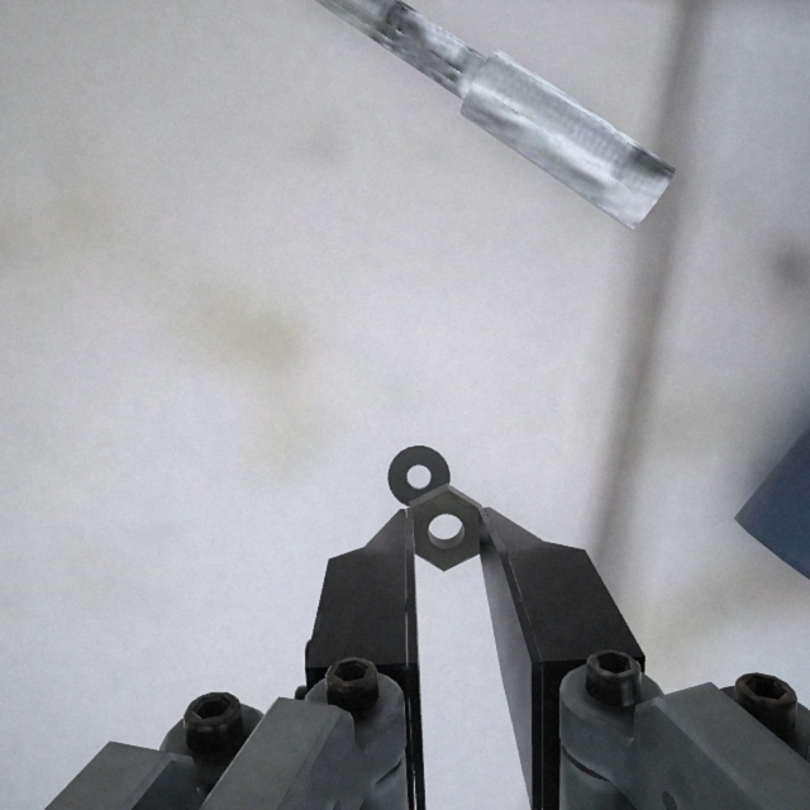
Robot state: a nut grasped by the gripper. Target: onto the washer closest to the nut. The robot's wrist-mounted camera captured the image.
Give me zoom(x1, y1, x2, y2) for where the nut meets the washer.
zoom(330, 430, 570, 670)
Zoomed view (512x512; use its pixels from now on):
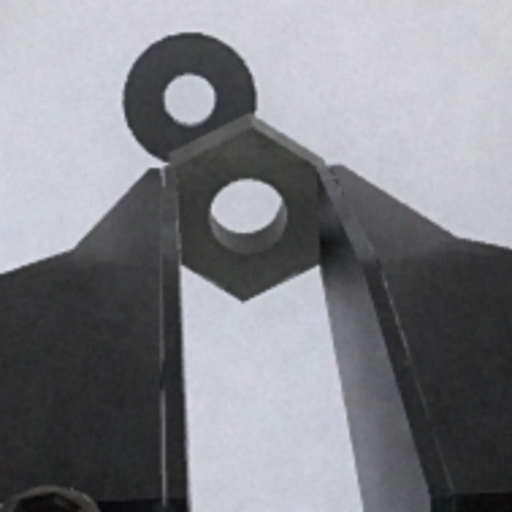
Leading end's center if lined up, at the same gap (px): (189, 105)
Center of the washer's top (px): (189, 100)

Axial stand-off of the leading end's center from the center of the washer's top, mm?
Hard to tell when looking along the axis: probably 1 to 16 mm. A side view would settle it.
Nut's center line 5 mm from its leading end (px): (247, 213)

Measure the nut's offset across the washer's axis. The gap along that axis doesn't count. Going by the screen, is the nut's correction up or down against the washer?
The correction is up on the screen.

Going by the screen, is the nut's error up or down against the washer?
The error is down on the screen.
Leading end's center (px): (244, 195)
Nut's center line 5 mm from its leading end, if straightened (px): (246, 203)
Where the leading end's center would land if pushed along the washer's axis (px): (242, 186)

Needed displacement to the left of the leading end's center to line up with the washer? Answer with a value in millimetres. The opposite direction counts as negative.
5

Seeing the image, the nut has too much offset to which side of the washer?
The right

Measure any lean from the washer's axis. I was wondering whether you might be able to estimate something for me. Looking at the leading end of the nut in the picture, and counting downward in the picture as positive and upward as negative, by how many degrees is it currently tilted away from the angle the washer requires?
-10°

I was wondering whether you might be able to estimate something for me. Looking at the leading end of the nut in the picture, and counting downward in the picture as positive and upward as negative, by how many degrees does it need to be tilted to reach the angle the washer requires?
+10°
